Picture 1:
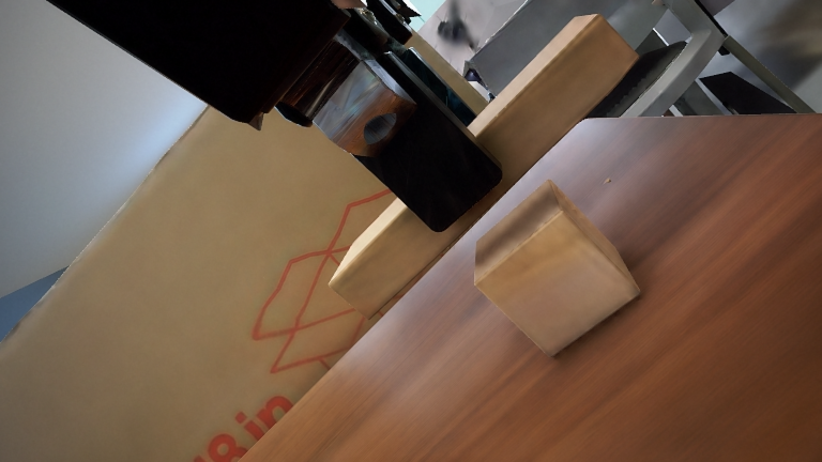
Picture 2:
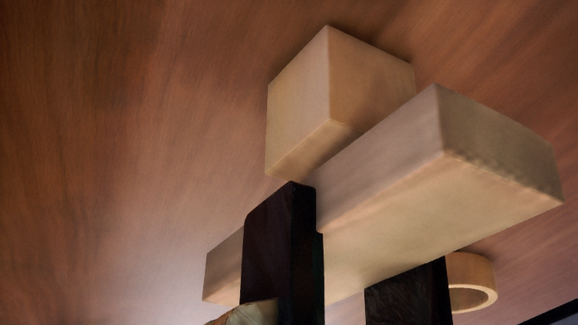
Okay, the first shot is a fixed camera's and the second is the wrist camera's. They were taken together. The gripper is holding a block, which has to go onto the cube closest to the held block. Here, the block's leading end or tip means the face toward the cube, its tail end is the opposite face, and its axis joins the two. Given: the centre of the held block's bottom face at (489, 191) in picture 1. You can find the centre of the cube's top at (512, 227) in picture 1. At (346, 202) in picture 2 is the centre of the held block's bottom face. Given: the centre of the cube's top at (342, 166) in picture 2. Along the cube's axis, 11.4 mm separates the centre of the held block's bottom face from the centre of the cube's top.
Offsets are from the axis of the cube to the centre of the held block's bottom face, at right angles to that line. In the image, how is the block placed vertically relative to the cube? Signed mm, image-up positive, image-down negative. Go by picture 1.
+2.6 mm
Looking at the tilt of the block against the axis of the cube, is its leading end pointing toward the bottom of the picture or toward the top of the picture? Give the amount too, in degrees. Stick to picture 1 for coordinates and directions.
Up, 1 degree
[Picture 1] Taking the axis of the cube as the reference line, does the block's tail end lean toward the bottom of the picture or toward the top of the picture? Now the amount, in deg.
Down, 1 degree
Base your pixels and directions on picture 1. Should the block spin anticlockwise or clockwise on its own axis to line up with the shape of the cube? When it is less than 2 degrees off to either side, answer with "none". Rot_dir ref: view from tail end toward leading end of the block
none
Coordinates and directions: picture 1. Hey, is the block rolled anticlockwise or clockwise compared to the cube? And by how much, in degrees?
Anticlockwise, 1 degree
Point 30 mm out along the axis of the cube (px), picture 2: (346, 283)
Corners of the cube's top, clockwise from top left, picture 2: (261, 174), (329, 118), (427, 157), (352, 204)
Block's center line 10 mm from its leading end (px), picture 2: (347, 242)
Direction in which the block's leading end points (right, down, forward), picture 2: [0.03, -0.86, 0.51]
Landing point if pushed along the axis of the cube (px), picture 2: (344, 160)
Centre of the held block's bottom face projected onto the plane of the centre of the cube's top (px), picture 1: (519, 220)
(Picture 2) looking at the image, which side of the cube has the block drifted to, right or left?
right
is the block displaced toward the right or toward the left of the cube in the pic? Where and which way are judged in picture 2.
toward the right
